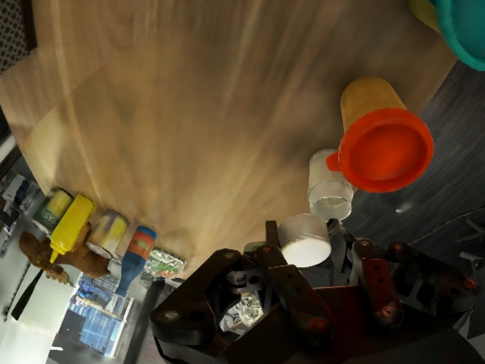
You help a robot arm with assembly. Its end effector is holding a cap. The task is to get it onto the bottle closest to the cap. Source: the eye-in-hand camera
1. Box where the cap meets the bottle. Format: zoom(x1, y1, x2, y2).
zoom(190, 130, 370, 310)
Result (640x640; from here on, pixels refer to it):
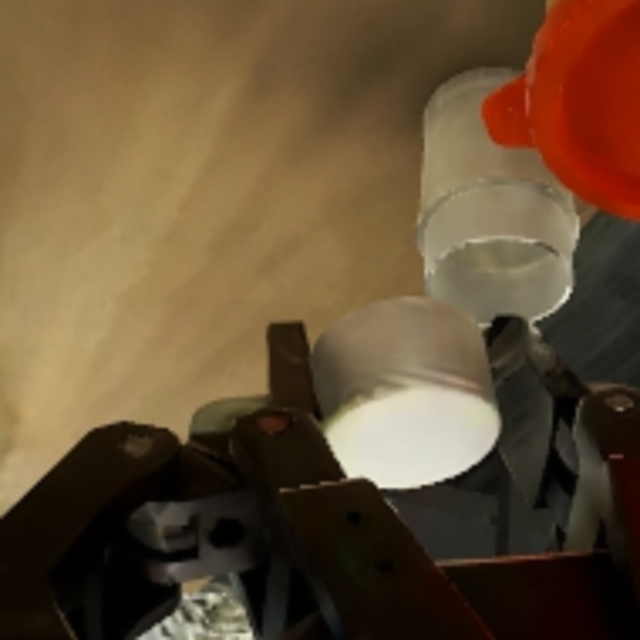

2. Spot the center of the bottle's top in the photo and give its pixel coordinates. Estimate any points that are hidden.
(499, 285)

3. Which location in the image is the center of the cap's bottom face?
(397, 356)

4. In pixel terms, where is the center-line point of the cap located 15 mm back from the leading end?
(407, 422)

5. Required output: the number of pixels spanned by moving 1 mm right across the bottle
5.1

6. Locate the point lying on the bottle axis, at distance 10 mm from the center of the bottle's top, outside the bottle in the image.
(499, 328)

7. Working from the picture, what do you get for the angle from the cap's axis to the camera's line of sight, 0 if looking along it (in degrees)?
53

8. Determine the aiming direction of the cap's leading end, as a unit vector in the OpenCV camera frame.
[0.03, -0.65, 0.76]

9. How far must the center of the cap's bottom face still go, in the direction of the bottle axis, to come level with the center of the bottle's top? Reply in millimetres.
15.5 mm

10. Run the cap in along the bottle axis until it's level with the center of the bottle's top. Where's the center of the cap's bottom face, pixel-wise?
(402, 289)

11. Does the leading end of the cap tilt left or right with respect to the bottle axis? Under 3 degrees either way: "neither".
left

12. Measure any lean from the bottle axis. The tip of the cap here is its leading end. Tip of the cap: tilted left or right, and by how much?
Left by 12°

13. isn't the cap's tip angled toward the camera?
no

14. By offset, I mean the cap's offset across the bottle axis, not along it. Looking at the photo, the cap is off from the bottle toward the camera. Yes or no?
No
